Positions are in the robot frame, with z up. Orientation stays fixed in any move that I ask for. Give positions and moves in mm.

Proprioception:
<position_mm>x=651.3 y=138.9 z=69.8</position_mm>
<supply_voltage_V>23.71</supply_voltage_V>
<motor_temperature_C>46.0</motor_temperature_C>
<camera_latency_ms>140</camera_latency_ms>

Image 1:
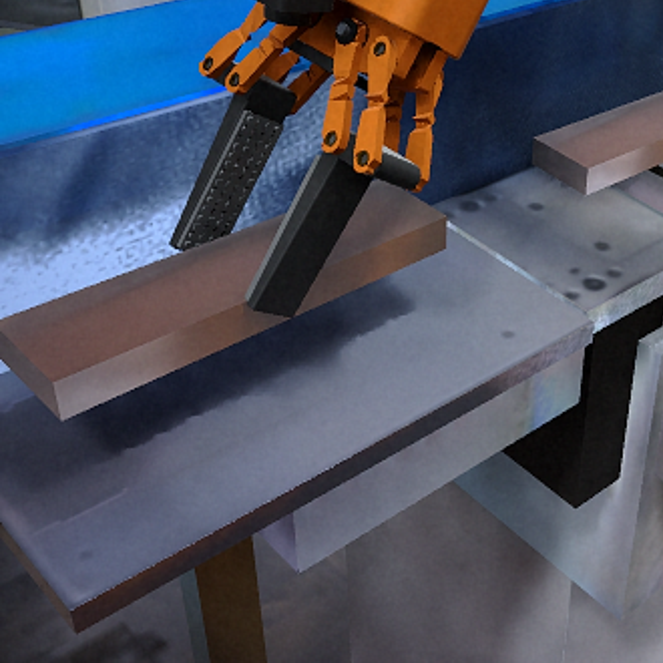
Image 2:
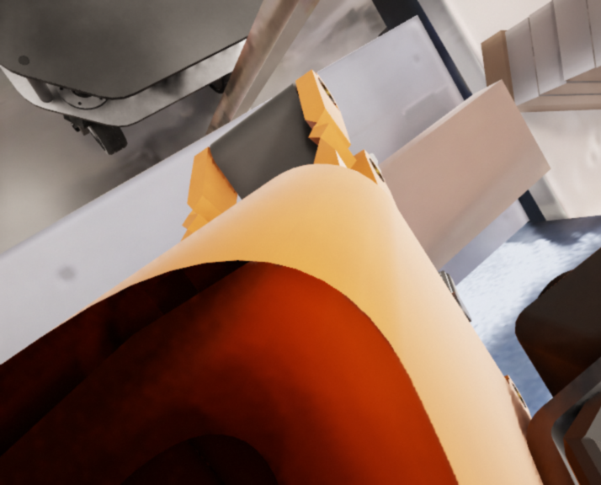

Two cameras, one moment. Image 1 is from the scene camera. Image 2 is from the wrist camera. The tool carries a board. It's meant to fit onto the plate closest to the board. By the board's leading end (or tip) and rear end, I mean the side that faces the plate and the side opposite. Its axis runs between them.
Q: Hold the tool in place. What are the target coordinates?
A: x=651.3 y=138.9 z=69.8
